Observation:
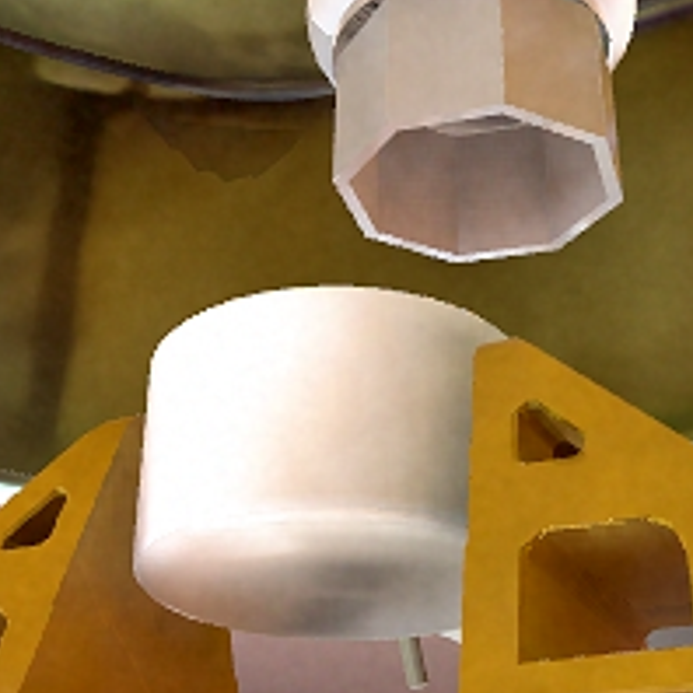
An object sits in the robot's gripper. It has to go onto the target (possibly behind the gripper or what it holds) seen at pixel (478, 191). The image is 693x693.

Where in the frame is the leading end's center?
(337, 377)
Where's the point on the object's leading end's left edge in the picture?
(153, 379)
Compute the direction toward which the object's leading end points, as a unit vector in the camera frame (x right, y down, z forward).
[0.02, -0.83, 0.55]
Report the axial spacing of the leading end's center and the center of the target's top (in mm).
21
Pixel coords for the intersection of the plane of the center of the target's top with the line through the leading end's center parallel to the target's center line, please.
(344, 186)
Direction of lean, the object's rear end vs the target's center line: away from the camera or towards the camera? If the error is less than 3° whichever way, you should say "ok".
ok
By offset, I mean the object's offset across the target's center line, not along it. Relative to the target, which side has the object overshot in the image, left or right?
Left
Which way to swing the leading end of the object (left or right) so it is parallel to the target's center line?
right
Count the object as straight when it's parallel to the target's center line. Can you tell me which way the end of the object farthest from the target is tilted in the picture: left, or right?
Right
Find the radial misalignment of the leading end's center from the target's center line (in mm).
14
